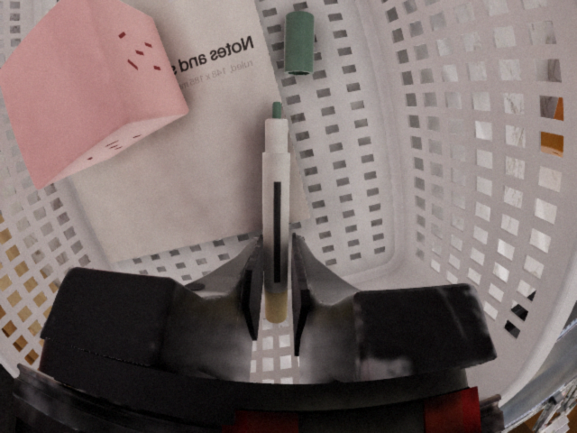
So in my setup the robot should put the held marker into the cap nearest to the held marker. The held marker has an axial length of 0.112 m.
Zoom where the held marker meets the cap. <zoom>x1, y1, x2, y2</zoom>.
<zoom>200, 50, 340, 190</zoom>
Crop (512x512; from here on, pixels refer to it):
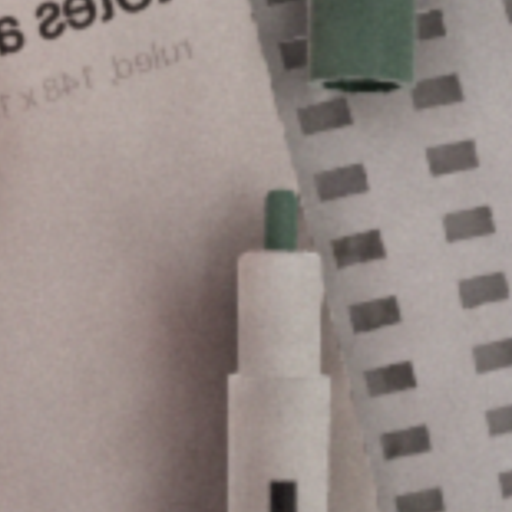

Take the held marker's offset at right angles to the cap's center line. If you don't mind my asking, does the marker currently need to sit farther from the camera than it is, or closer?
farther

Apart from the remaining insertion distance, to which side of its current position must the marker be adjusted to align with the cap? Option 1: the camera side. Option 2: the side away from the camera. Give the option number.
2

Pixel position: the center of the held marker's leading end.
(281, 187)

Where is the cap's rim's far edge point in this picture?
(360, 91)

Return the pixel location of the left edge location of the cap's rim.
(320, 84)

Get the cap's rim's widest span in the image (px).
81

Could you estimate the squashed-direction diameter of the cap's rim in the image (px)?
12

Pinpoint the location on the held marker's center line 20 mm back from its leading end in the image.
(279, 350)

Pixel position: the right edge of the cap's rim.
(402, 87)

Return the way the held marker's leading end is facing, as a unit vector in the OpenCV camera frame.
[0.02, -0.95, -0.31]

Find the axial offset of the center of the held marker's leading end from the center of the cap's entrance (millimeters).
14.2

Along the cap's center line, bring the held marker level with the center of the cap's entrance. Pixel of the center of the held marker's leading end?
(283, 73)

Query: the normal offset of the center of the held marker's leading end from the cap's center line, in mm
12.9
